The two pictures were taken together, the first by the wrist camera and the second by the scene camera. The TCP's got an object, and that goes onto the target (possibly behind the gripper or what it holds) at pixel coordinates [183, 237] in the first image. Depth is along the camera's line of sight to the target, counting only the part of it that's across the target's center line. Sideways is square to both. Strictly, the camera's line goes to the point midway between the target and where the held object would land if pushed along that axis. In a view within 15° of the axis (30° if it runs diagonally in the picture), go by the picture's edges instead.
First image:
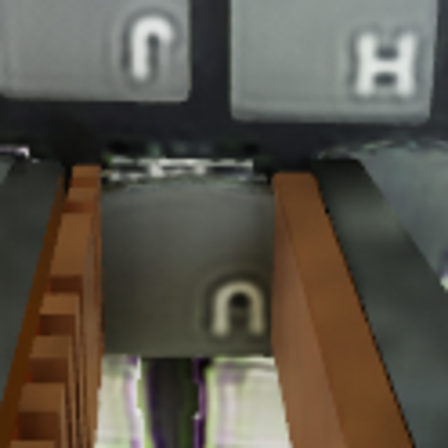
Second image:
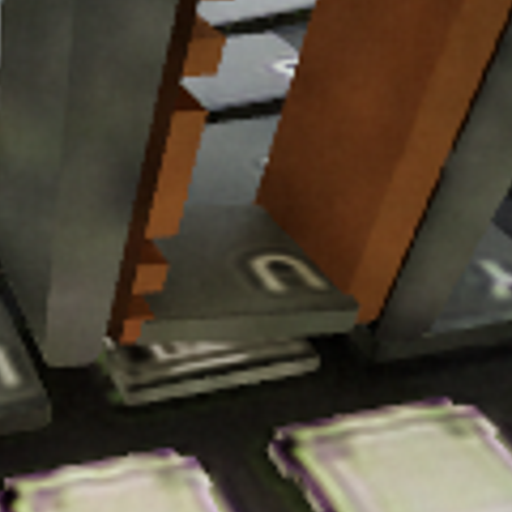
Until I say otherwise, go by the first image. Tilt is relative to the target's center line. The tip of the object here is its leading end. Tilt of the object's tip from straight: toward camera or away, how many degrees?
Away, 3°
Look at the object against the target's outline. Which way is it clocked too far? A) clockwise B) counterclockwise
A
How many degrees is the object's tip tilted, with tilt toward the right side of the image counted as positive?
-7°
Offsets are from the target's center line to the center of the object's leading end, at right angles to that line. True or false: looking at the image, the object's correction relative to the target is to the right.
False
